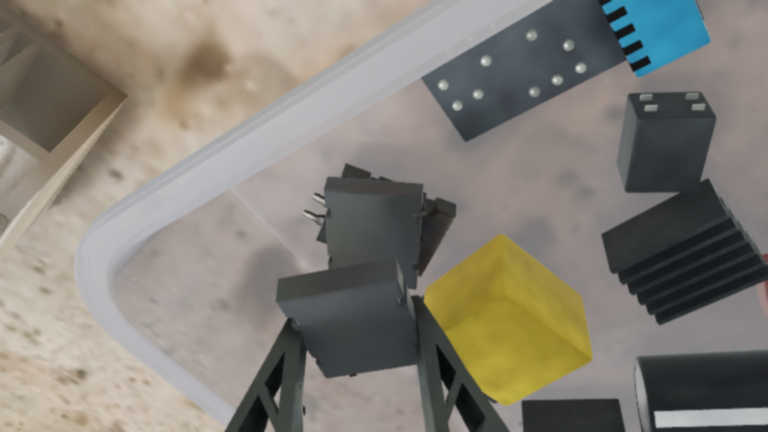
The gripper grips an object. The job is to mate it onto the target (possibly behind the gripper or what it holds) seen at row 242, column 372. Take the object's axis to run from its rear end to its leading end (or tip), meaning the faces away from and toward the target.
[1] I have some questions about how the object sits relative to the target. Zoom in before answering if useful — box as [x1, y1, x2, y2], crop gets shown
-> [140, 50, 500, 410]
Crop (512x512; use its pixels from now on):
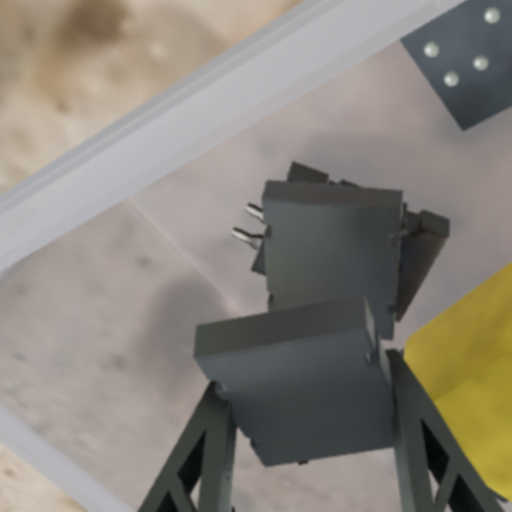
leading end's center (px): (309, 370)
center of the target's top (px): (330, 274)
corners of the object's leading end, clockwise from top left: (196, 323), (364, 293), (408, 411), (264, 434)
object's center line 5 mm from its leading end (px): (310, 406)
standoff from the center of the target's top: 2.45 cm
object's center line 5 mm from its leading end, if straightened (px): (303, 402)
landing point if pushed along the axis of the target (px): (335, 245)
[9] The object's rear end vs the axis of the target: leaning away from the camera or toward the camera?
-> away
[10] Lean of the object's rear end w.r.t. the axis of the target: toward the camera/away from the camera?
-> away
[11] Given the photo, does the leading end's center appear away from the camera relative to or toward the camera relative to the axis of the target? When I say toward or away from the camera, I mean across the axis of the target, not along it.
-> toward
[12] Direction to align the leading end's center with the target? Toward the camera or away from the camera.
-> away
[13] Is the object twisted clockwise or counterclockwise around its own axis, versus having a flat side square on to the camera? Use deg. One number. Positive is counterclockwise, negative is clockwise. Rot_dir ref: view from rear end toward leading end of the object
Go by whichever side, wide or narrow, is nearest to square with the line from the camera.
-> 15
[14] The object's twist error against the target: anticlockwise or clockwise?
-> The twist error is anticlockwise.
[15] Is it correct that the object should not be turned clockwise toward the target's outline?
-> No
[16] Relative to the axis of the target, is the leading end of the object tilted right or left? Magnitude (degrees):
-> 10° left
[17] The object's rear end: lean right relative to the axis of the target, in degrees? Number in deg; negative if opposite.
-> 10
